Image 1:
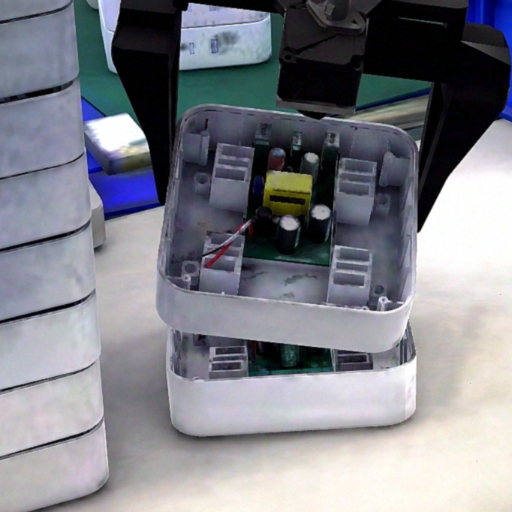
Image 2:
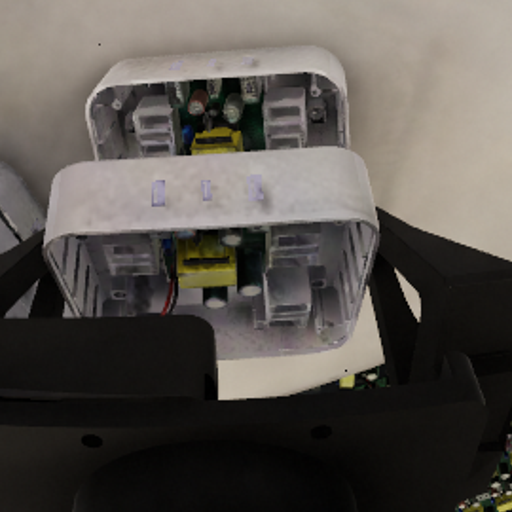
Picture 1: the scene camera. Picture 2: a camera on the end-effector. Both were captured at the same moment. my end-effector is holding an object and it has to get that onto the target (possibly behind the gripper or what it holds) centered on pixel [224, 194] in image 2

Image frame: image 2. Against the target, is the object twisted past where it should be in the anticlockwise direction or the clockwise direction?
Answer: clockwise
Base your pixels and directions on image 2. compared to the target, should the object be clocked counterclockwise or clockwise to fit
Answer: counterclockwise
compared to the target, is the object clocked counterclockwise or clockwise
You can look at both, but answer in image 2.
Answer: clockwise
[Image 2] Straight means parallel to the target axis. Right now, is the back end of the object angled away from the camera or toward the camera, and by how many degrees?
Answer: Away from the camera, 21 degrees
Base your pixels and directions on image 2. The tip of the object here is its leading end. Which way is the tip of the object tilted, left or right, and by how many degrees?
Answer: Left, 14 degrees
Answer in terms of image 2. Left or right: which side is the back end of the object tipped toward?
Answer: Right
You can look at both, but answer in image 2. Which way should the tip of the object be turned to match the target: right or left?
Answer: Right
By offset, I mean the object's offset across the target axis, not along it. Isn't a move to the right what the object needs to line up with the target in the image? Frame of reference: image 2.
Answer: No
